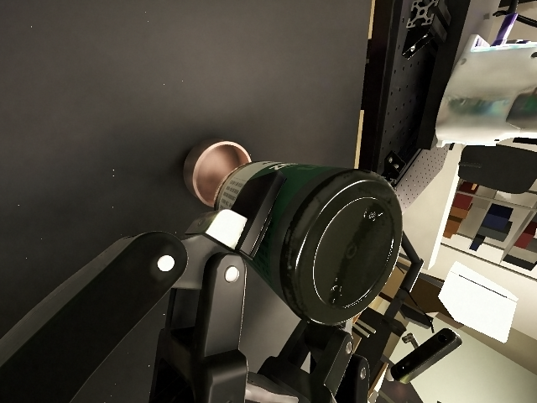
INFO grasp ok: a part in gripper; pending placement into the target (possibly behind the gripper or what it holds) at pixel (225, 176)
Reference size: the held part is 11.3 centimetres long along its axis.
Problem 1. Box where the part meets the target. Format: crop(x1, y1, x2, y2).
crop(110, 60, 400, 350)
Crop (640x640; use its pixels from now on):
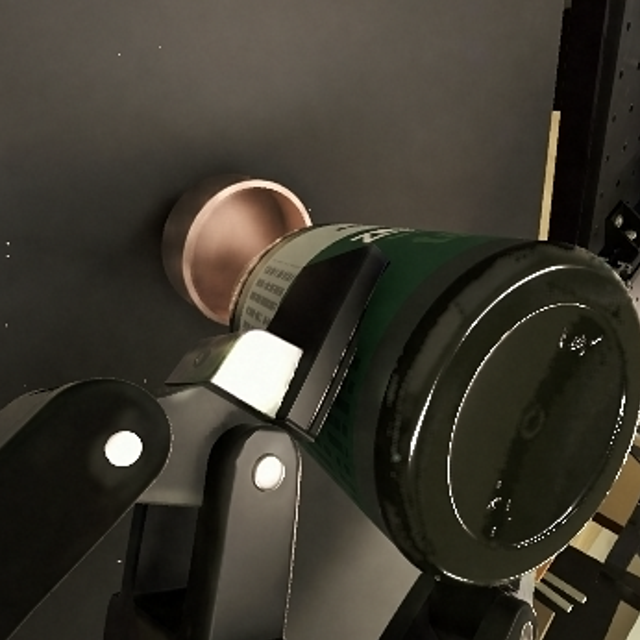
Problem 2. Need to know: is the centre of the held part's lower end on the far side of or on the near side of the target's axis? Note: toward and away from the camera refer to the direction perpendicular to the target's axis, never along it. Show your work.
Leading end at (292, 307), target at (255, 256)
Gap along the axis ≈ 8.9 mm
Pushed straight in, it lands at (278, 299)
Its miss has a component of 40.8 px to the far side
Scale that way ≈ 2.18 px/mm
Offset = 40.8 / 2.18 = 18.7 mm
Answer: Far side
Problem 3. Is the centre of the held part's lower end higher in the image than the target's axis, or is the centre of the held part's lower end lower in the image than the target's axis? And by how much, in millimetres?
Lower, 10.1 mm
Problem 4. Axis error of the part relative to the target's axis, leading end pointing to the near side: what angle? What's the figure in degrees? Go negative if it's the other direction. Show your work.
If it were straight, the part would be seen about 42° from end-on
It's seen about 25° from end-on
Its tail end leans 42 - 25 = 17° to the near side, so its leading end points to the far side
Answer: -17
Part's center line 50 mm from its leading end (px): (361, 339)
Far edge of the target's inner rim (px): (301, 282)
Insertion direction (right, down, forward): [-0.67, -0.33, 0.67]
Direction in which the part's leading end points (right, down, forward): [-0.49, -0.19, 0.85]
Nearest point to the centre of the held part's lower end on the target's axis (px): (268, 263)
